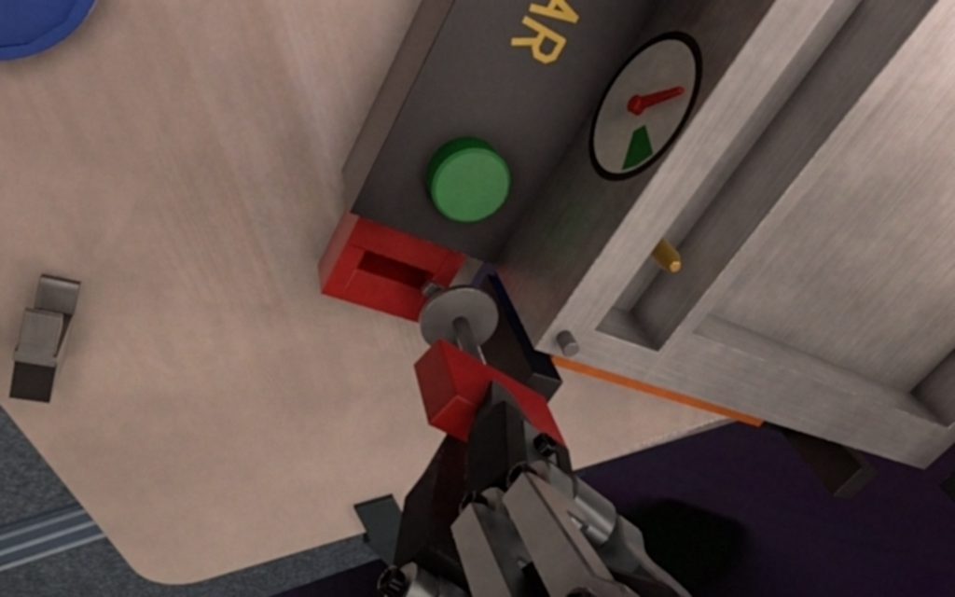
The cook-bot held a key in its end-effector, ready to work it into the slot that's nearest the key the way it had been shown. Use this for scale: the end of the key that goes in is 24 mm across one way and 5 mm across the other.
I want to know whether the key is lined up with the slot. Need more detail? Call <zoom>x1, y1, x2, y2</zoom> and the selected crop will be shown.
<zoom>330, 230, 580, 480</zoom>
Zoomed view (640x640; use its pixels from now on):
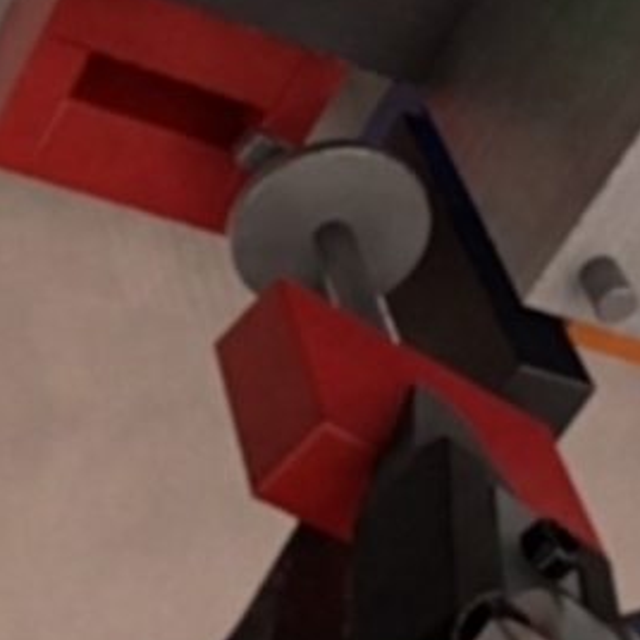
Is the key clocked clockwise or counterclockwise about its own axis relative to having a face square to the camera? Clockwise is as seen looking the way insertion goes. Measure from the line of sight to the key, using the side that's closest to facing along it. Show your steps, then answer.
Across its leading end, its midline runs from x=297, y=181 to x=319, y=158
Square to the camera, that would run from x=292, y=175 to x=323, y=164
So it's rolled about 32° counterclockwise
Answer: counterclockwise
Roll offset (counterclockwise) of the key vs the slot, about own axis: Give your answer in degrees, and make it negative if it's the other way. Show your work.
Across its leading end, its midline runs from x=297, y=181 to x=319, y=158
Matched to the slot, that would run from x=300, y=182 to x=316, y=156
So it's rolled about 13° clockwise
Answer: -13
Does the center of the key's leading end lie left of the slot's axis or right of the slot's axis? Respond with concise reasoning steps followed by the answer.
Leading end at x=308, y=169, slot at x=171, y=105
Gap along the axis ≈ 14.5 mm
Pushed straight in, it lands at x=286, y=111
Its miss has a component of 107.4 px right
Scale that way ≈ 7.24 px/mm
Offset = 107.4 / 7.24 = 14.8 mm
Answer: right
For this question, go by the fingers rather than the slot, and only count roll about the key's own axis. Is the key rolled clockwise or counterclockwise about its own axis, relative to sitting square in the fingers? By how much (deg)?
0°
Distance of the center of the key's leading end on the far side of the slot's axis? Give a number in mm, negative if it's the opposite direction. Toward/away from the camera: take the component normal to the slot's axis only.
+7.0
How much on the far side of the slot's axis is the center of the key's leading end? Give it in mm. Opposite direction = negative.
+7.0
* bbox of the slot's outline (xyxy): [68, 51, 269, 155]
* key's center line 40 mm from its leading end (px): x=378, y=363
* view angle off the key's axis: 37°
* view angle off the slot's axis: 34°
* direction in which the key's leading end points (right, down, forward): [-0.24, -0.56, 0.79]
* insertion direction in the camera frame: [-0.24, -0.57, 0.79]
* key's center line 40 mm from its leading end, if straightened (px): x=381, y=364
